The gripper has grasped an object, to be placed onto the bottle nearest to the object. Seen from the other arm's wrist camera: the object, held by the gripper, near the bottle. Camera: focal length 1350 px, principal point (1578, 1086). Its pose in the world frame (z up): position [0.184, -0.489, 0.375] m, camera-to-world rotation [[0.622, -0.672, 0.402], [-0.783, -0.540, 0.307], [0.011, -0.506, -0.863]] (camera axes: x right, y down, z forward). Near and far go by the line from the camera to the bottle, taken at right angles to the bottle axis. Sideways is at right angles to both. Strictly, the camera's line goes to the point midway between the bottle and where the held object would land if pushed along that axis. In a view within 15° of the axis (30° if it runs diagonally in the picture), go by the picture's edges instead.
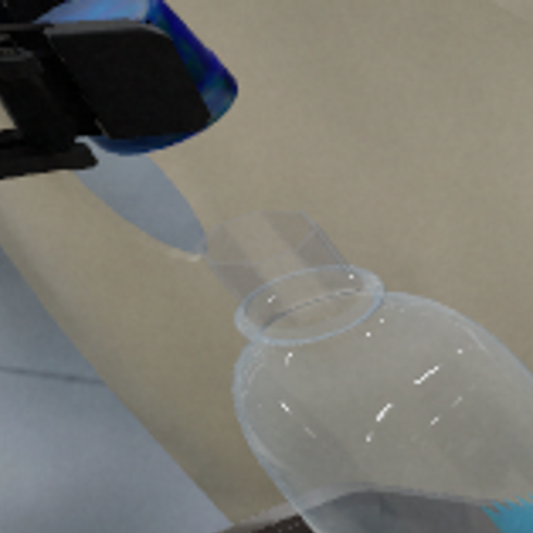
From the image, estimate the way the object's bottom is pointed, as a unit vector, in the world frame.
[0.13, -0.02, -0.99]
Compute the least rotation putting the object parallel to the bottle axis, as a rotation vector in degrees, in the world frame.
[1, 7, 0]
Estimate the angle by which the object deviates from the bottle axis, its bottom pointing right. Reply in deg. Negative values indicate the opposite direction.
7
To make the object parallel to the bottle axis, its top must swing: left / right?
right
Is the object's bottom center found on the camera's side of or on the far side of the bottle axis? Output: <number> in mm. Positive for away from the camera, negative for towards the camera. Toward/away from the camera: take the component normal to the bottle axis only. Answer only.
6.6
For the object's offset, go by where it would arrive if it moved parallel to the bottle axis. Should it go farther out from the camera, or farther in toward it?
Farther in toward the camera, 6.6 mm.
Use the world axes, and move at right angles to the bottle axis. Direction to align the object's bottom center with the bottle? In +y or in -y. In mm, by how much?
6.3 mm -y
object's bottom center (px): (168, 112)
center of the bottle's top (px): (257, 237)
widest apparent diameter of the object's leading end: 154 px
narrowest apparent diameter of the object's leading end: 65 px
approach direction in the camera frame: [-0.01, 0.51, 0.86]
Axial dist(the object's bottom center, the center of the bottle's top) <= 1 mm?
no
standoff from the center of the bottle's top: 23.1 mm
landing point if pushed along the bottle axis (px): (255, 223)
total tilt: 7 deg
